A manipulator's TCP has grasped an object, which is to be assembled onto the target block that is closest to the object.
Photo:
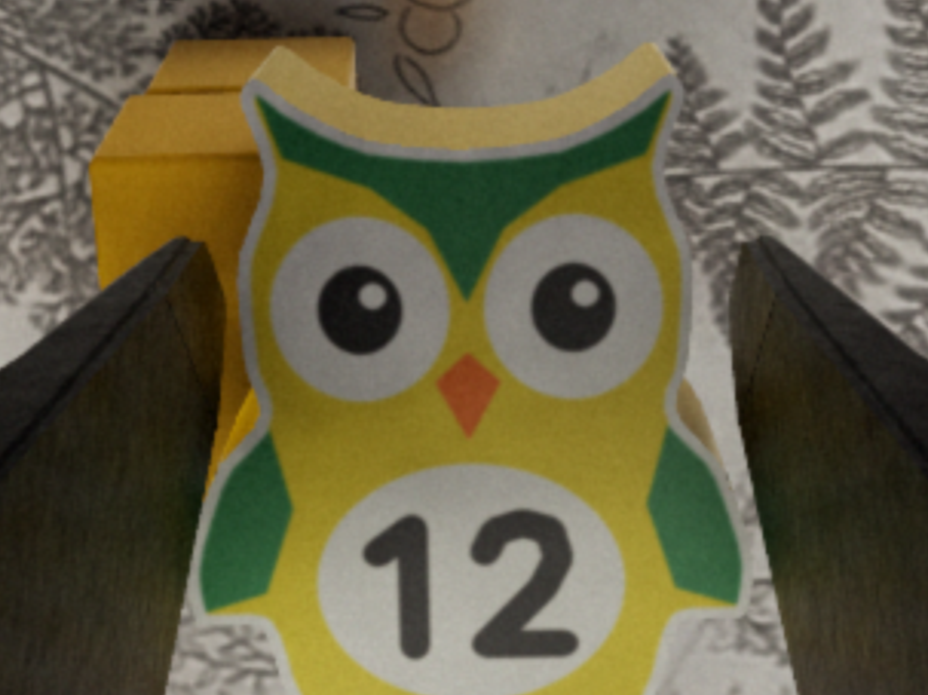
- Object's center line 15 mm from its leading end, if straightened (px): (477, 432)
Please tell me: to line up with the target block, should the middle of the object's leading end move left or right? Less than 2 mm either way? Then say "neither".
Left
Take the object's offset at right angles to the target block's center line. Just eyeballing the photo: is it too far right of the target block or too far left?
It's too far right.
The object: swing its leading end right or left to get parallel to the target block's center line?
Left
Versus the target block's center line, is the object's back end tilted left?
Yes
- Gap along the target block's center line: 7.1 mm
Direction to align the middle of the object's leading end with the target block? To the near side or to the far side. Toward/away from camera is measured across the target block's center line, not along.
Far side
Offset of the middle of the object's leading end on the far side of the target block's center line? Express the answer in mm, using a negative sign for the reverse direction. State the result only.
-5.7
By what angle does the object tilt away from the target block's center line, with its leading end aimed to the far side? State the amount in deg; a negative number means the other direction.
5
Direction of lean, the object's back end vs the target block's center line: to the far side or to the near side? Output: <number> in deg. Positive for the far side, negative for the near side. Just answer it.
-5
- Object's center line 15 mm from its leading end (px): (468, 419)
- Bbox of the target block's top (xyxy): [82, 148, 357, 570]
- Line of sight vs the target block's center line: 27°
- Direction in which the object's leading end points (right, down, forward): [-0.01, -0.21, 0.98]
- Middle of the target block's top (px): (226, 368)
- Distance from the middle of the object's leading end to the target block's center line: 27.1 mm
